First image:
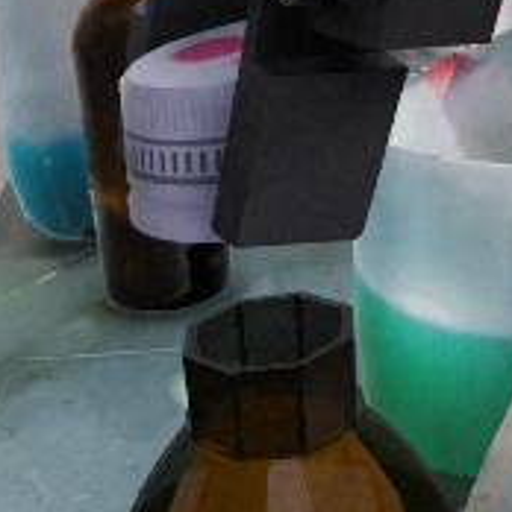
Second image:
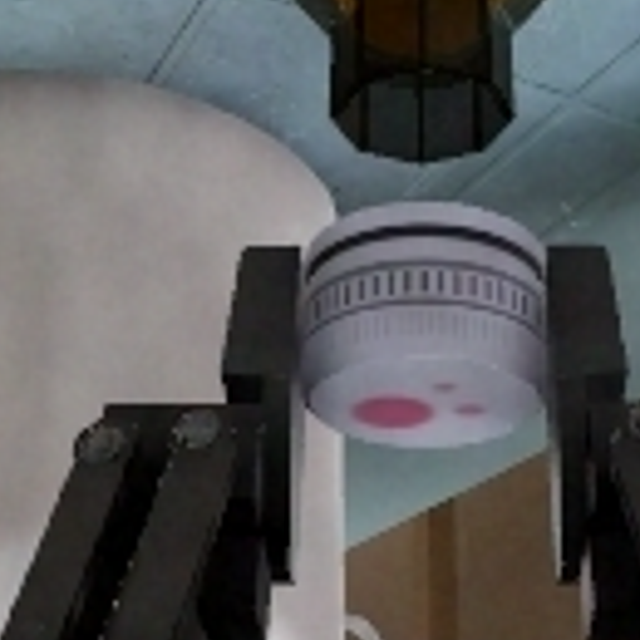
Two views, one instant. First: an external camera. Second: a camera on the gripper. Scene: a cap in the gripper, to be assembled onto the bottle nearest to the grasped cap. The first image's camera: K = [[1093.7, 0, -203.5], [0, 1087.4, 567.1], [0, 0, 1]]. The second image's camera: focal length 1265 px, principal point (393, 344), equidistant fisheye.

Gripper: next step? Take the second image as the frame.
Tilt the cap's back end 2 degrees away from the camera, pivoting on its leading end. Move the cap 1.7 mm toward the camera. Then push it straight on.
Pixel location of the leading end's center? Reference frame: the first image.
(245, 196)
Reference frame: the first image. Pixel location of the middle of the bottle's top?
(267, 330)
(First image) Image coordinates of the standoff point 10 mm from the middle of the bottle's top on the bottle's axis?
(262, 265)
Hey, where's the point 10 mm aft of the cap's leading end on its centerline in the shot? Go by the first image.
(242, 119)
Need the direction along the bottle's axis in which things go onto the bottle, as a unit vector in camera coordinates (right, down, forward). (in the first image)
[0.30, 0.77, 0.56]
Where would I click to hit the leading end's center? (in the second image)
(424, 264)
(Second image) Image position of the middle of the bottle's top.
(421, 116)
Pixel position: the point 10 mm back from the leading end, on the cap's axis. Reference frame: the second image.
(424, 339)
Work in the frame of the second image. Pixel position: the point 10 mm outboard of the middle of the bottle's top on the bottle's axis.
(422, 183)
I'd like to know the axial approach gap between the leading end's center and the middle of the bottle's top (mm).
20.5
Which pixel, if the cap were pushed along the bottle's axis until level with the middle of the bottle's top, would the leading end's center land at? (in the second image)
(423, 123)
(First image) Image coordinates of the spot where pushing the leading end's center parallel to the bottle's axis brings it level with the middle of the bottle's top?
(256, 334)
